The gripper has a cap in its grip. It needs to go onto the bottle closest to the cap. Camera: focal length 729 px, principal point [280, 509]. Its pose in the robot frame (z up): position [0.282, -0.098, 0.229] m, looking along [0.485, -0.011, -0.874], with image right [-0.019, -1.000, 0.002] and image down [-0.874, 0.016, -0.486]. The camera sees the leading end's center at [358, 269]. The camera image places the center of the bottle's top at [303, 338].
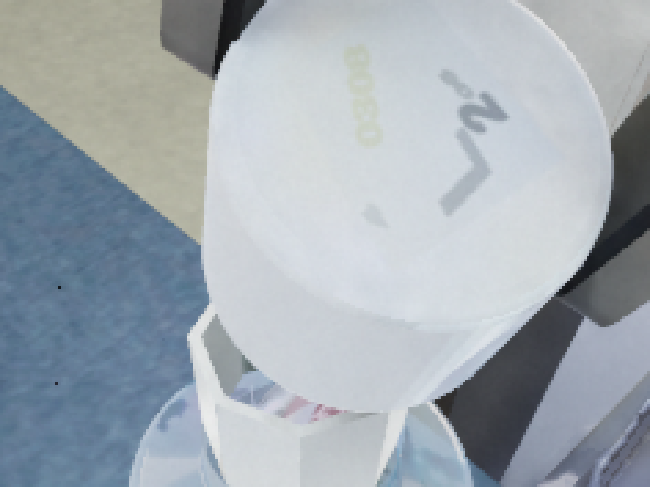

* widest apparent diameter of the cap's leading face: 310 px
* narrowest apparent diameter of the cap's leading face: 272 px
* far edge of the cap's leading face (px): [374, 137]
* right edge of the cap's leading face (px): [505, 292]
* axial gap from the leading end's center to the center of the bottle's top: 9.8 mm
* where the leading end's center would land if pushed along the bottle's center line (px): [350, 333]
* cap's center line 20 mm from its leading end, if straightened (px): [380, 81]
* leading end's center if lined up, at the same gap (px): [306, 273]
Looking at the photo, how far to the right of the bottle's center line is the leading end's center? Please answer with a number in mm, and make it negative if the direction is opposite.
5.4
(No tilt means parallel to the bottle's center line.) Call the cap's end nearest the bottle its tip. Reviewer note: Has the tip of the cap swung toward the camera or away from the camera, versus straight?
The tip has swung 16° away from the camera.
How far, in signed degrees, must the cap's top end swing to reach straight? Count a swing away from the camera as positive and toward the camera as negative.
+16°
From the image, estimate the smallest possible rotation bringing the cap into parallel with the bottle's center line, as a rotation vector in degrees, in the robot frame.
[-8, 17, 0]
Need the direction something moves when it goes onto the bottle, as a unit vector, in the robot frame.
[0.00, 0.00, -1.00]
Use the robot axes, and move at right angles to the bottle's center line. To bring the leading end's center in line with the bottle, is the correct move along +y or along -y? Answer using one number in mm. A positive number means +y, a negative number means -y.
5.5
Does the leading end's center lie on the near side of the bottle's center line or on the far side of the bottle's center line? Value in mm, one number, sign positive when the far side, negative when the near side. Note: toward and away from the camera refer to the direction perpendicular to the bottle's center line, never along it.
1.2
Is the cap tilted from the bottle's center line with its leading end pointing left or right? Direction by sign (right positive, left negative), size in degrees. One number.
-9
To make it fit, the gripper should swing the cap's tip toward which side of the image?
Right
